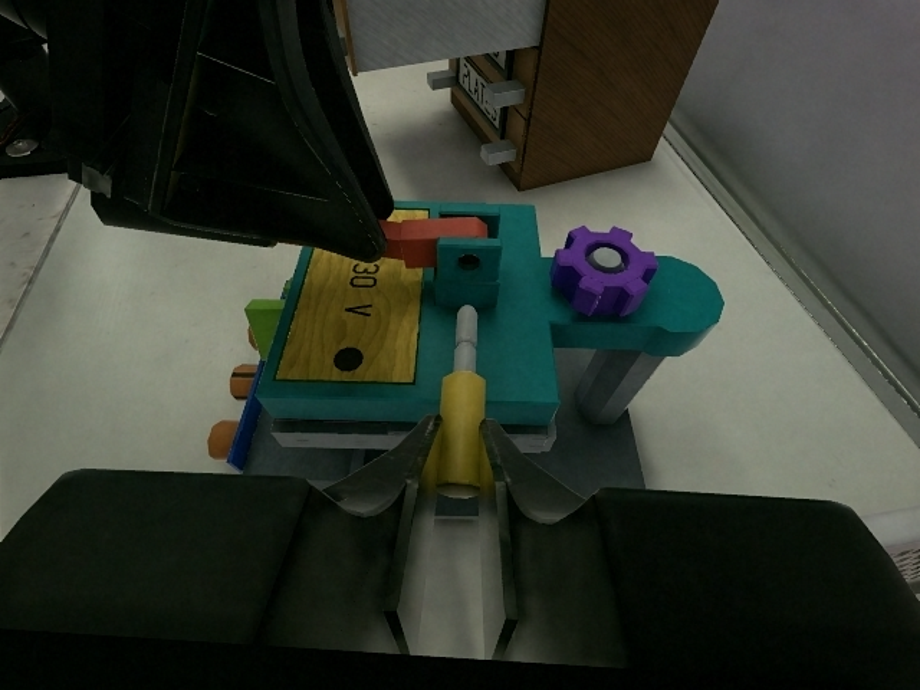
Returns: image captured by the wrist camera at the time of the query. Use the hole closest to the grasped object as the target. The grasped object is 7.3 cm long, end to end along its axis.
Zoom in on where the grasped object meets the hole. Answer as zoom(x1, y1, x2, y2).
zoom(370, 200, 530, 360)
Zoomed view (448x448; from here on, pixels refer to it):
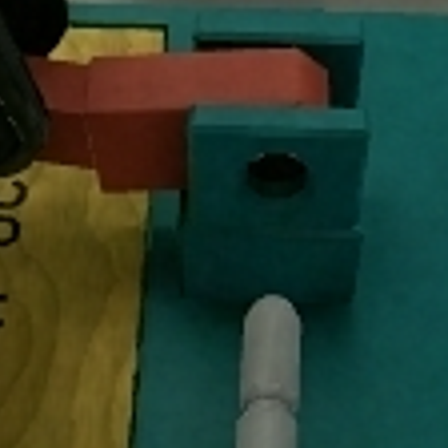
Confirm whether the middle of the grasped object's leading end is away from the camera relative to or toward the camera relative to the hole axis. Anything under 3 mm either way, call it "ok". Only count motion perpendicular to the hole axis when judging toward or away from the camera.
ok
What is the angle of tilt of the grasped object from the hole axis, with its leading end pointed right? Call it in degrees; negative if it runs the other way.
1.1
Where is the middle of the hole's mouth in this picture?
[276, 182]
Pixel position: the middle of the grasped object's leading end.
[273, 306]
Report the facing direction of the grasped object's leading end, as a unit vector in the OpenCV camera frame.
[0.05, -0.82, 0.58]
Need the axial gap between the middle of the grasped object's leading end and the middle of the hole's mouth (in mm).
26 mm
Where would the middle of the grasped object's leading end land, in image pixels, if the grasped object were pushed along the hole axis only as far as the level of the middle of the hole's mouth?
[276, 173]
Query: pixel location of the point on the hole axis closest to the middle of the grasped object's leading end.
[273, 314]
